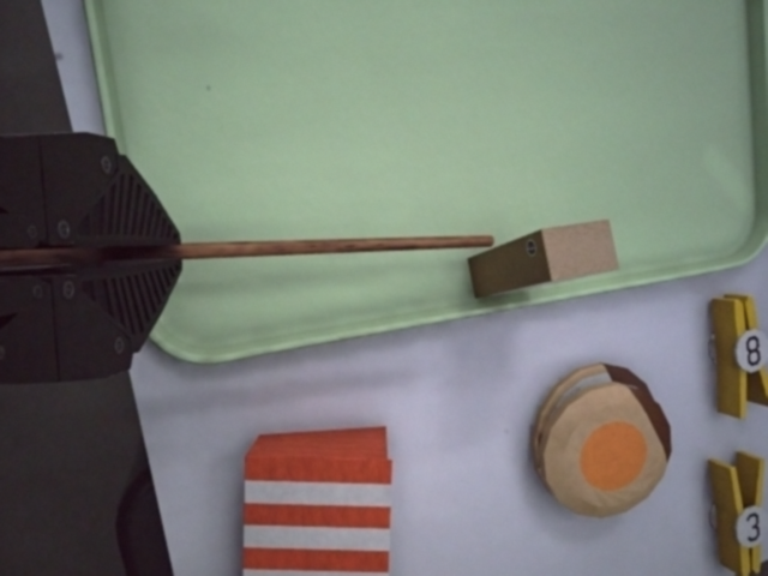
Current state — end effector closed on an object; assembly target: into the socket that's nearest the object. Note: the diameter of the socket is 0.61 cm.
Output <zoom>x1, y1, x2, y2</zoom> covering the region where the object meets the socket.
<zoom>420, 170, 540, 290</zoom>
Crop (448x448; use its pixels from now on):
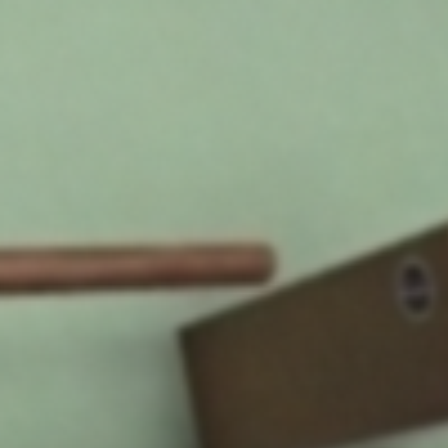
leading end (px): (269, 263)
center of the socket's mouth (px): (415, 289)
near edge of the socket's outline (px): (430, 287)
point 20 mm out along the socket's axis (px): (259, 313)
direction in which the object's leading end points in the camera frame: [0.95, -0.06, 0.32]
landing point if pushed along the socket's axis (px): (371, 248)
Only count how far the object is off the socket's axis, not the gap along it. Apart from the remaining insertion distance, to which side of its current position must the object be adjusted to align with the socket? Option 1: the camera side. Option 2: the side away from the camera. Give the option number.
1
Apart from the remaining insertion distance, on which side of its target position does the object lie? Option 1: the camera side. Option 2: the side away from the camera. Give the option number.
2
